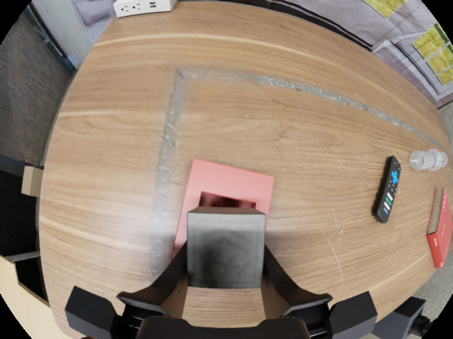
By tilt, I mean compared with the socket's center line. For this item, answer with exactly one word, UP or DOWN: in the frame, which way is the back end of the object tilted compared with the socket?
DOWN
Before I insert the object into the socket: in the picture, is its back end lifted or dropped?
Dropped
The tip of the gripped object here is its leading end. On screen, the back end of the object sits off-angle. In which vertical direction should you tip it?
Up
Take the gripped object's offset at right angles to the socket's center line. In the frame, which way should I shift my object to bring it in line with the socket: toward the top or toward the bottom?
top
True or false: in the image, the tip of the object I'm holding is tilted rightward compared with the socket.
True
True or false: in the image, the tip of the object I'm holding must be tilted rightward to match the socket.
False
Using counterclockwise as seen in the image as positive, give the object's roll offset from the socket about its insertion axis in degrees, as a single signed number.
10
